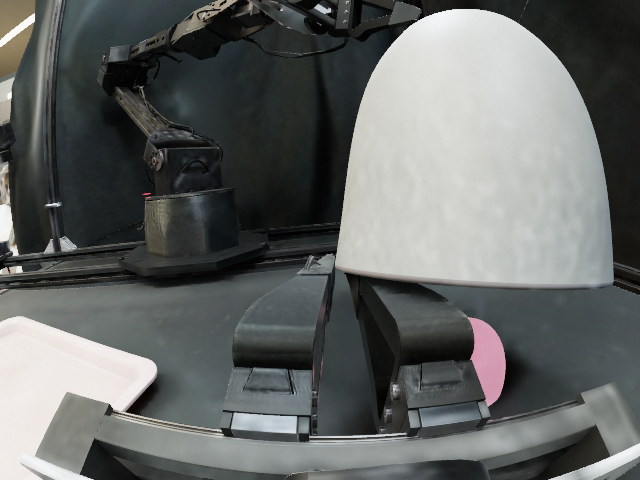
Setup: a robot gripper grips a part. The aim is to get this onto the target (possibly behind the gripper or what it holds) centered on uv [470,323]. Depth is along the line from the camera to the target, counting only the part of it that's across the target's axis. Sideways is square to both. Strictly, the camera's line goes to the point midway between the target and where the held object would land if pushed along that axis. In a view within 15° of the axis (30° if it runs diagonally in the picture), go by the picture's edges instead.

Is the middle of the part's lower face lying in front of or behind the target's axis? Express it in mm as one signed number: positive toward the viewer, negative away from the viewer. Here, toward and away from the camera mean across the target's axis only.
2.5

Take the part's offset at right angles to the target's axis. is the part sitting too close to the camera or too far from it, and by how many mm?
too close to the camera, 2.5 mm

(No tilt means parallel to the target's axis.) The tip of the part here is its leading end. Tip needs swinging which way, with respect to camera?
Away from the camera.

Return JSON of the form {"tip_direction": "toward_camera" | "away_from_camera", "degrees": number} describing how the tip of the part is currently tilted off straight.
{"tip_direction": "toward_camera", "degrees": 15}
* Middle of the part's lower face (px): [473, 276]
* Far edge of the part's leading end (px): [474, 271]
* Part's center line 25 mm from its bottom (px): [476, 219]
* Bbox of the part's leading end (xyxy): [335, 267, 612, 292]
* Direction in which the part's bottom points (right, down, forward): [-0.06, 1.00, -0.03]
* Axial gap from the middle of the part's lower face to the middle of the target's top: 24.1 mm
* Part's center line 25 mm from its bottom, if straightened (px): [476, 220]
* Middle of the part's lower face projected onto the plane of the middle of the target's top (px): [469, 325]
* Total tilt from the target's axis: 15 deg
